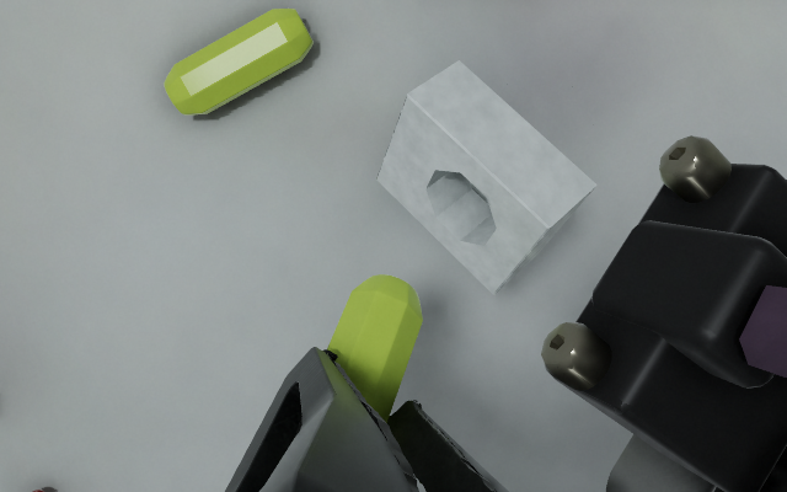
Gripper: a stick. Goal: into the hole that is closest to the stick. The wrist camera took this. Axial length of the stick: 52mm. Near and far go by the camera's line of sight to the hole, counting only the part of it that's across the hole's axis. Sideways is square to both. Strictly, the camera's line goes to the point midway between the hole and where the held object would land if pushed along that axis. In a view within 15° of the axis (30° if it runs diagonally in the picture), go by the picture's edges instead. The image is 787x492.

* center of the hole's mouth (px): (460, 208)
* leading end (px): (393, 288)
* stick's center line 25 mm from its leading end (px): (358, 377)
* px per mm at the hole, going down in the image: 3.7
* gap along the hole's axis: 32.1 mm
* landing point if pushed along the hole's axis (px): (474, 221)

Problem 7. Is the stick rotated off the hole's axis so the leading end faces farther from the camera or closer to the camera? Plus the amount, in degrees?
farther, 5°

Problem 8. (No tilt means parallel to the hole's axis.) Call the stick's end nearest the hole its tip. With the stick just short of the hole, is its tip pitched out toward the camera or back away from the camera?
Back away from the camera

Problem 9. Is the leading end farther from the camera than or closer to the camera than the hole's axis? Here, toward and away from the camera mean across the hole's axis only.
closer

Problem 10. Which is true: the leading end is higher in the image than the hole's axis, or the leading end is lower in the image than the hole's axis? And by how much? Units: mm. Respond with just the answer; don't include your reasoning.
lower, 5.3 mm

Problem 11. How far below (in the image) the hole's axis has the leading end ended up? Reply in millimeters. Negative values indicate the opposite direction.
5.3
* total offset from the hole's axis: 5.4 mm
